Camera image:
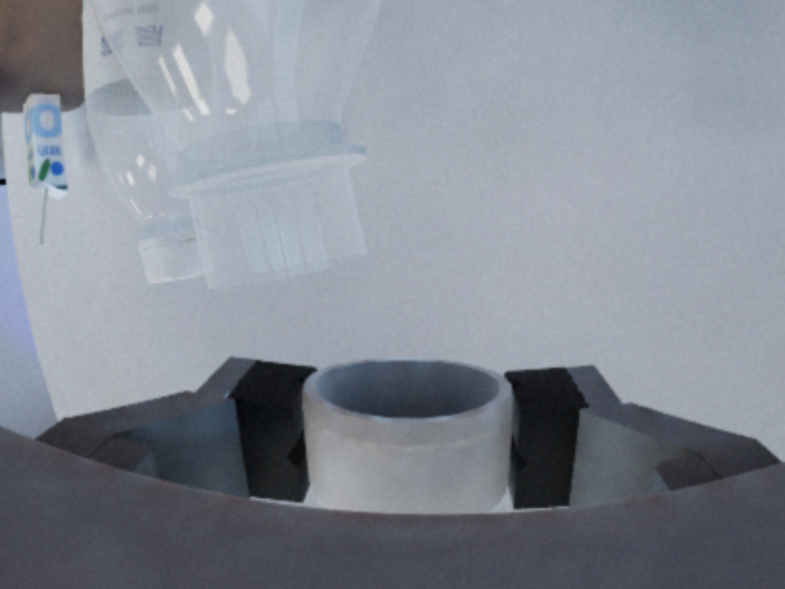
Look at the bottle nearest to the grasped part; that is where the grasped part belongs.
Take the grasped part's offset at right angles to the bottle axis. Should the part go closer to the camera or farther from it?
Farther
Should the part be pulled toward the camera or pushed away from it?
pushed
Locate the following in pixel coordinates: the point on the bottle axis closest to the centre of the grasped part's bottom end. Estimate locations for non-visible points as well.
[320, 391]
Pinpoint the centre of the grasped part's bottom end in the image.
[407, 384]
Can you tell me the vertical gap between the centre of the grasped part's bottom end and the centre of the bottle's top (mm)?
34.8
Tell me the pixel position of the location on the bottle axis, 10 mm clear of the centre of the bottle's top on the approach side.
[281, 243]
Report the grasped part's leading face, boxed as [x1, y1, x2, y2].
[302, 357, 512, 424]
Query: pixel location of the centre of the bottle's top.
[268, 181]
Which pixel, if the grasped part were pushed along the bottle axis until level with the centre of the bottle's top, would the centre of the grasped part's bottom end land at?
[351, 159]
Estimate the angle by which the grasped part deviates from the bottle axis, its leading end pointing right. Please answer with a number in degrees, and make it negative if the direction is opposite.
14
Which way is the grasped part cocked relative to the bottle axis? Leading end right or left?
right
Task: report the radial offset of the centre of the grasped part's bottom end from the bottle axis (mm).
15.3
